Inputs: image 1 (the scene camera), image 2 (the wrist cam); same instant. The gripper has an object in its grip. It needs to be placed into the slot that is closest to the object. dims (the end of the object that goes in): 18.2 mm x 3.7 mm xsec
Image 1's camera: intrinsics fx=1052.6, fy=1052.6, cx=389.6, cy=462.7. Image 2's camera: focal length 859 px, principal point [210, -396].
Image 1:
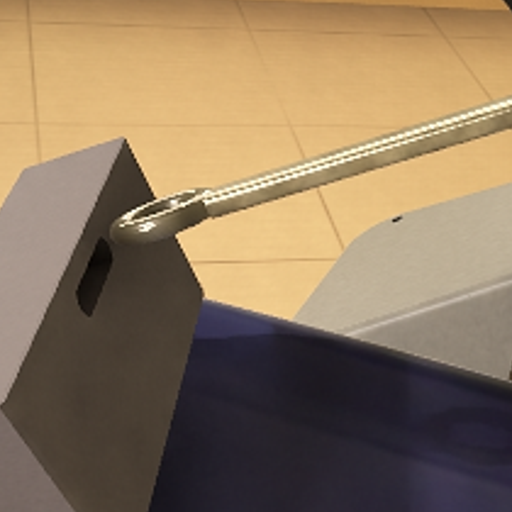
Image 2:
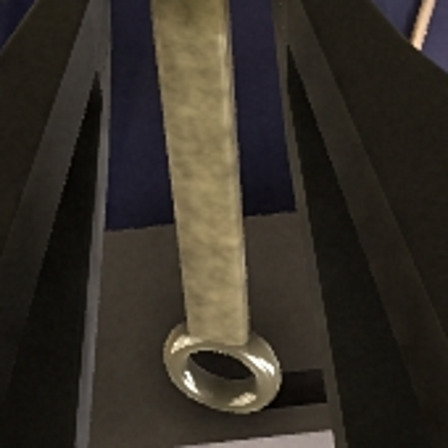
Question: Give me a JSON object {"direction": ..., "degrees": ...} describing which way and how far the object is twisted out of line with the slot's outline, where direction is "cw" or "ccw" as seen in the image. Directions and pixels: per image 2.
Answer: {"direction": "cw", "degrees": 14}

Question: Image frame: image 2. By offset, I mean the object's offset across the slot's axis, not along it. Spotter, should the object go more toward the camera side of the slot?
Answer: No

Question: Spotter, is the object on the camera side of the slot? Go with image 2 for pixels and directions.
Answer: Yes

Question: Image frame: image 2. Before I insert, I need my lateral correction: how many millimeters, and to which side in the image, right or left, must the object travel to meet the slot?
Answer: 9.0 mm, right
